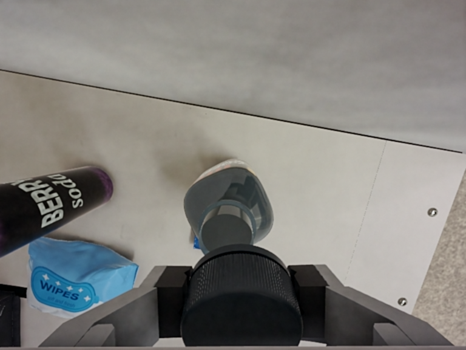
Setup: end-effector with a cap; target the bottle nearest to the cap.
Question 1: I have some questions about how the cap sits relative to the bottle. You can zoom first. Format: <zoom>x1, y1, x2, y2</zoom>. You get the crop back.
<zoom>140, 160, 330, 350</zoom>
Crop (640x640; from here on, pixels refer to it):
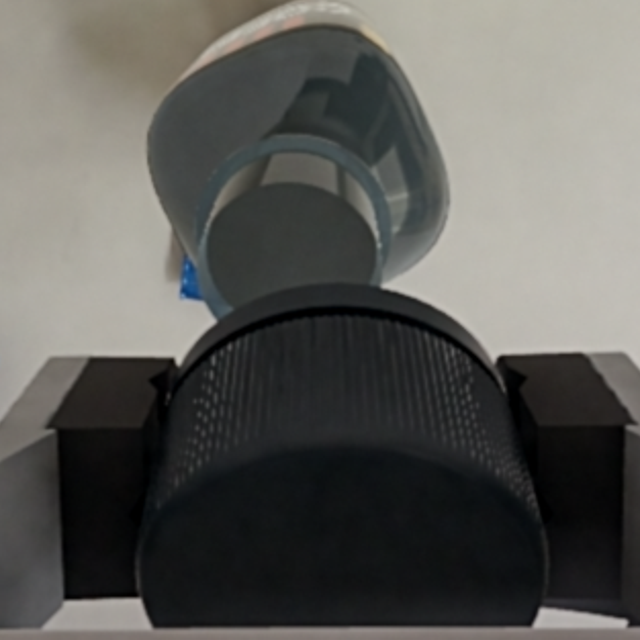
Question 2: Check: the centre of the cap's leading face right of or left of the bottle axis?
right
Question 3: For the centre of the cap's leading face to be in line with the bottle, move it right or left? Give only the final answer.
left
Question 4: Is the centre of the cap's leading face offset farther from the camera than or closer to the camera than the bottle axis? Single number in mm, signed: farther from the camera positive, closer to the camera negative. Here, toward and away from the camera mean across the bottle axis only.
-3.5
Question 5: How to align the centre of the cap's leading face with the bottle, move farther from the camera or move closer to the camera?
farther
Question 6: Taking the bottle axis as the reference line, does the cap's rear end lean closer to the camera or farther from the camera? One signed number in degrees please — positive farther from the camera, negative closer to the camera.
10
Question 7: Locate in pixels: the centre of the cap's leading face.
(336, 421)
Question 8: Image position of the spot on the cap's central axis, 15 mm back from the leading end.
(340, 552)
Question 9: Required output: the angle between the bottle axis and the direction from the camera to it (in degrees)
27°
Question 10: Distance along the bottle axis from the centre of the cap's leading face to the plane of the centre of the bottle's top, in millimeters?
42.7 mm
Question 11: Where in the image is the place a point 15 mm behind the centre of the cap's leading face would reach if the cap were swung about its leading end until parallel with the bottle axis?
(338, 530)
